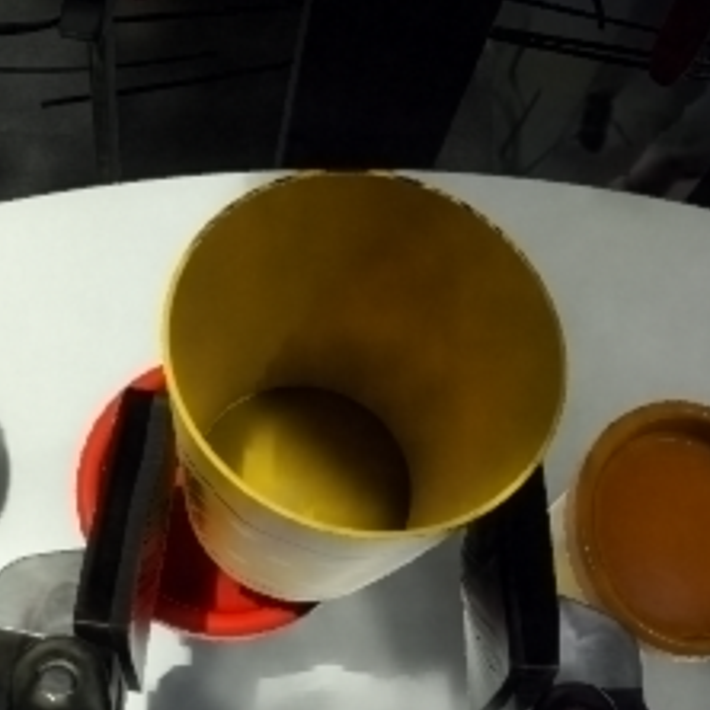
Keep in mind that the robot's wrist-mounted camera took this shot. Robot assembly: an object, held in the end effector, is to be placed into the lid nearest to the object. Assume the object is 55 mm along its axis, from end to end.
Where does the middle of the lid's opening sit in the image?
(226, 487)
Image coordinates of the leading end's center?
(300, 491)
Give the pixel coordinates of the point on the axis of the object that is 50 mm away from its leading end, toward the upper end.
(365, 356)
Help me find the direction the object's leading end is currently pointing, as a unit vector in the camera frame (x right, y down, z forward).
[-0.19, 0.49, 0.85]
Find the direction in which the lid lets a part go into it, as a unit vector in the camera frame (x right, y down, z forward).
[-0.17, 0.46, 0.87]
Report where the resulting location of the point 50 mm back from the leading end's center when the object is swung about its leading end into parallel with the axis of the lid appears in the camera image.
(355, 372)
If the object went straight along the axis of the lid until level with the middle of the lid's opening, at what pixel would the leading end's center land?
(294, 505)
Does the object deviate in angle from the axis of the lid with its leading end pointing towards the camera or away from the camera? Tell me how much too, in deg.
towards, 3°
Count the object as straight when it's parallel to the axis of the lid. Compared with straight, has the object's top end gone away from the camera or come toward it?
Away
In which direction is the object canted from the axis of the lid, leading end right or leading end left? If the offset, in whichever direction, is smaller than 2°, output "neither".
neither
